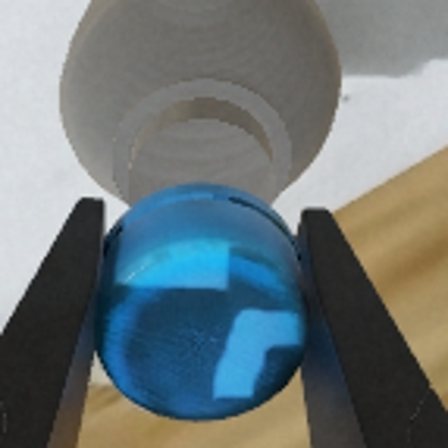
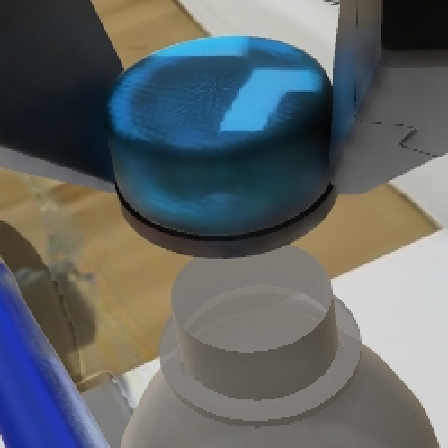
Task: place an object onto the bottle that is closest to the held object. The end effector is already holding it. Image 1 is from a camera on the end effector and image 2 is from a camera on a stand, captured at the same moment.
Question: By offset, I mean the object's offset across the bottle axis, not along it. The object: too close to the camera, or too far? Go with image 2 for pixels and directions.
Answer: Too close
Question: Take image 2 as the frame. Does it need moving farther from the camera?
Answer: Yes.
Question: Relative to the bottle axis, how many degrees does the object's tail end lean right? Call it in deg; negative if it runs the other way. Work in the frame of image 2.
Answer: 0
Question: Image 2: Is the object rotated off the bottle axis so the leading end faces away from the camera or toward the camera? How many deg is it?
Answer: Away, 1°
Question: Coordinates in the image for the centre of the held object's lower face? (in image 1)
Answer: (199, 274)
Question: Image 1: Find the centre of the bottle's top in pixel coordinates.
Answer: (201, 186)
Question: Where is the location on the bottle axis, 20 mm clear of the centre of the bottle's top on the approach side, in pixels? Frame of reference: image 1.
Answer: (207, 245)
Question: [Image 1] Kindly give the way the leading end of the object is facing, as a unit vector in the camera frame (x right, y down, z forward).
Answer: [-0.04, -0.36, 0.93]
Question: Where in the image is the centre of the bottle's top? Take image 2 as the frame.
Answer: (250, 291)
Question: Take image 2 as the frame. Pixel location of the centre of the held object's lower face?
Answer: (227, 182)
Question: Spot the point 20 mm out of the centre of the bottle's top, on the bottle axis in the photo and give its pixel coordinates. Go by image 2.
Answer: (241, 194)
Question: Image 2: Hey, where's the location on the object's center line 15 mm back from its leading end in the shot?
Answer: (217, 95)
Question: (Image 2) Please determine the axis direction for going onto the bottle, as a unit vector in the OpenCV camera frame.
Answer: [0.11, 0.80, 0.58]
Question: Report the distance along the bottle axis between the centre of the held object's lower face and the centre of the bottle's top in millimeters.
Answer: 24.2 mm
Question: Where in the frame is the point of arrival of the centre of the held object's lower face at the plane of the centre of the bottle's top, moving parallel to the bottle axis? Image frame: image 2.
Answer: (240, 302)
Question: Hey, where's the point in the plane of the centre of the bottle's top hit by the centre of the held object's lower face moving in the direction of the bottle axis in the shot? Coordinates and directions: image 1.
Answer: (193, 199)
